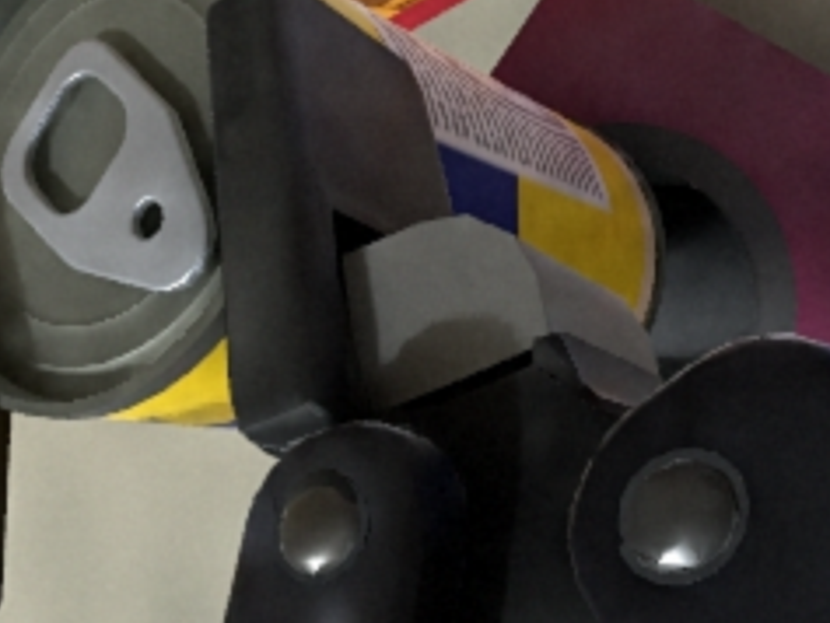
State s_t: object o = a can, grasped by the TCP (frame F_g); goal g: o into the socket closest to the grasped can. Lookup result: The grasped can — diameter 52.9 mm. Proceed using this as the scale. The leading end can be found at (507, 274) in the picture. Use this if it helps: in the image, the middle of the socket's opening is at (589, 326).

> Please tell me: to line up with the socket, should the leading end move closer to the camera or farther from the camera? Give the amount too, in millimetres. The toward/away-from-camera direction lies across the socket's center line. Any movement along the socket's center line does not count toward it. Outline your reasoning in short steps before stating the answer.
Leading end at (507, 274), socket at (589, 326)
Gap along the axis ≈ 7.2 mm
Pushed straight in, it lands at (527, 278)
Its miss has a component of 72.1 px farther from the camera
Scale that way ≈ 5.53 px/mm
Offset = 72.1 / 5.53 = 13.0 mm
=> closer, 13.0 mm
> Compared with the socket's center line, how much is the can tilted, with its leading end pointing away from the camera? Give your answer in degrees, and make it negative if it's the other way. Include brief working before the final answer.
Leading end at (507, 274)
50 mm back along its center line: (325, 226)
If it were straight, that would be at (319, 229)
The difference has a component of 4.6 px closer to the camera
At about 6.4 px/mm, that's 4.6 / 6.4 = 0.7 mm
Its rear end leans asin(0.7 / 50) = 1° that way, so its leading end points farther from the camera
=> 1
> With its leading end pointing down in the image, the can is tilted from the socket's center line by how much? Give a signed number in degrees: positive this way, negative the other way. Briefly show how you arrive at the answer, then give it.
Leading end at (507, 274)
50 mm back along its center line: (325, 226)
If it were straight, that would be at (319, 229)
The difference has a component of 3.9 px up in the image
At about 8.04 px/mm, that's 3.9 / 8.04 = 0.5 mm
Its rear end leans asin(0.5 / 50) = 1° that way, so its leading end points down in the image
=> 1
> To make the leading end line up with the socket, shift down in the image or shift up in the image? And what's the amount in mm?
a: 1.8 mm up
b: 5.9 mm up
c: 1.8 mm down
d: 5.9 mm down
d
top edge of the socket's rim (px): (625, 161)
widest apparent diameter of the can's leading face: 333 px
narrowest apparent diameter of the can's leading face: 286 px
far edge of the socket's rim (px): (448, 299)
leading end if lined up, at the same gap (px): (571, 324)
